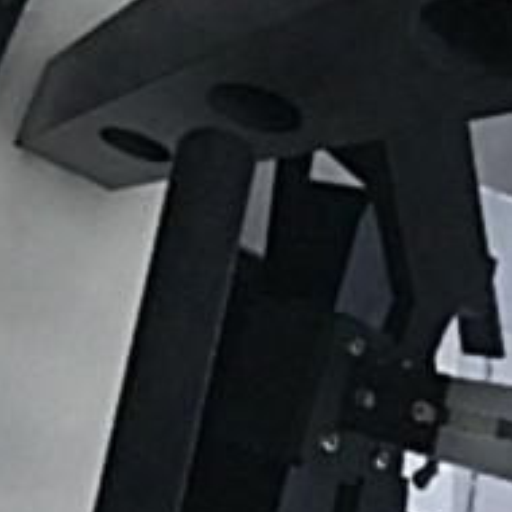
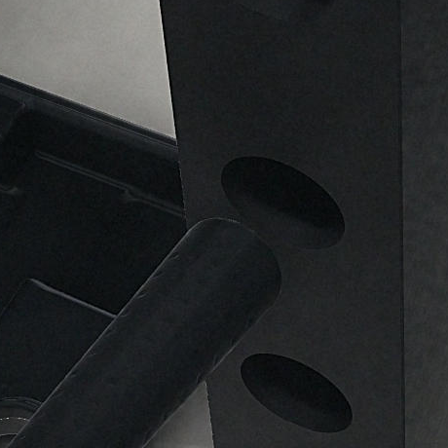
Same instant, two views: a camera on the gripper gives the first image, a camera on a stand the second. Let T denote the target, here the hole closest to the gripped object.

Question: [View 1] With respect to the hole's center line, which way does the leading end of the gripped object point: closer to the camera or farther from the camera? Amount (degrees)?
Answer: 14° farther
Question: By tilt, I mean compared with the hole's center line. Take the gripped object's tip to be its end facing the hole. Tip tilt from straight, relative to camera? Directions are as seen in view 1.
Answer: 14° away from the camera.
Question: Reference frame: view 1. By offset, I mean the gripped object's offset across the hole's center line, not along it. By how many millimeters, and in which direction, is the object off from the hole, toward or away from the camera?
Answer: 2.5 mm away from the camera
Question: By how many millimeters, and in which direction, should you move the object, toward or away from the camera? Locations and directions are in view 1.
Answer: 2.5 mm toward the camera
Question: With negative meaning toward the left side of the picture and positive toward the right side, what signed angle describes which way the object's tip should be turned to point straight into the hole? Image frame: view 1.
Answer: +5°
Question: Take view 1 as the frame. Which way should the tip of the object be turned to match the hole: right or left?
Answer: Right
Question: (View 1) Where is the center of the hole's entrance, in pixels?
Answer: (254, 109)
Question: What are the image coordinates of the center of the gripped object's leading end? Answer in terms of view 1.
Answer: (217, 148)
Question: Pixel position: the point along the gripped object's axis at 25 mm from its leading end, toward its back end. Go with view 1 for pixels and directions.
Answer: (199, 227)
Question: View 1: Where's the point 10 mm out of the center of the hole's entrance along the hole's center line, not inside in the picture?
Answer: (243, 142)
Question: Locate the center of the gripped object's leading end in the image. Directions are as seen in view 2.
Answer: (237, 260)
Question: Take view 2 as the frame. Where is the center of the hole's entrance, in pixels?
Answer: (282, 203)
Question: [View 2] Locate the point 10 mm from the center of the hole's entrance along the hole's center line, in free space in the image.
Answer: (261, 240)
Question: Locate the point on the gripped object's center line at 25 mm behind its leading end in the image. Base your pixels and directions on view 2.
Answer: (174, 331)
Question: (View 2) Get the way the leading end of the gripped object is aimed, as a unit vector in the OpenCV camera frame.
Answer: [0.51, -0.53, 0.67]
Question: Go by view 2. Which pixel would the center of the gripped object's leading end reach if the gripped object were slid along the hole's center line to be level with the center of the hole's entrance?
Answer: (265, 212)
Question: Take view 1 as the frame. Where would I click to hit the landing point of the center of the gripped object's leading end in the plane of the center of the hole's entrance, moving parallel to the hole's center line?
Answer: (231, 106)
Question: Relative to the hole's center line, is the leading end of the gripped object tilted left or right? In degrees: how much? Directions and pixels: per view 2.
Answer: 8° right
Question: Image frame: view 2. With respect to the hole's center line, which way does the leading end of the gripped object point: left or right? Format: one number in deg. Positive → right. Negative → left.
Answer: 8
